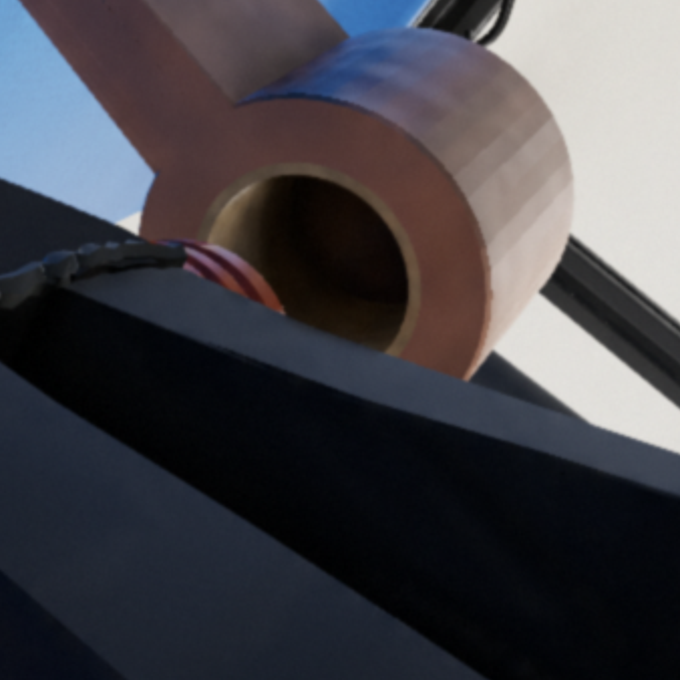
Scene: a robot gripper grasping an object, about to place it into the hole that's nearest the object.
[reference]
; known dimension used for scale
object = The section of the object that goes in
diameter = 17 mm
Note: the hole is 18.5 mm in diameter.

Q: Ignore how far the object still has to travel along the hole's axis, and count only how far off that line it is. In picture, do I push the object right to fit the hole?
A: No
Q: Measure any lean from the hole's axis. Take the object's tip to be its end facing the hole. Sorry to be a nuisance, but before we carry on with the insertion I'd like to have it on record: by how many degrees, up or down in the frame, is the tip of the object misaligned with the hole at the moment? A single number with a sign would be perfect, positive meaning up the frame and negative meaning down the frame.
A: -14°
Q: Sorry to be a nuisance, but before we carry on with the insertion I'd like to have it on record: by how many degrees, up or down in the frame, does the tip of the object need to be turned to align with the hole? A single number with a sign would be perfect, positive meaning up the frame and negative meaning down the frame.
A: +14°
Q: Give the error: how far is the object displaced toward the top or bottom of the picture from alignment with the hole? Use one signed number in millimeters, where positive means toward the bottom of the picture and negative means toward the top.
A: -5.3 mm
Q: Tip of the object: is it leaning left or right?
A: Right.
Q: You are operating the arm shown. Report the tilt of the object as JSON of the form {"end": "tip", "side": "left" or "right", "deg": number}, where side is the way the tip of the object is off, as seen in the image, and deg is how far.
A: {"end": "tip", "side": "right", "deg": 5}
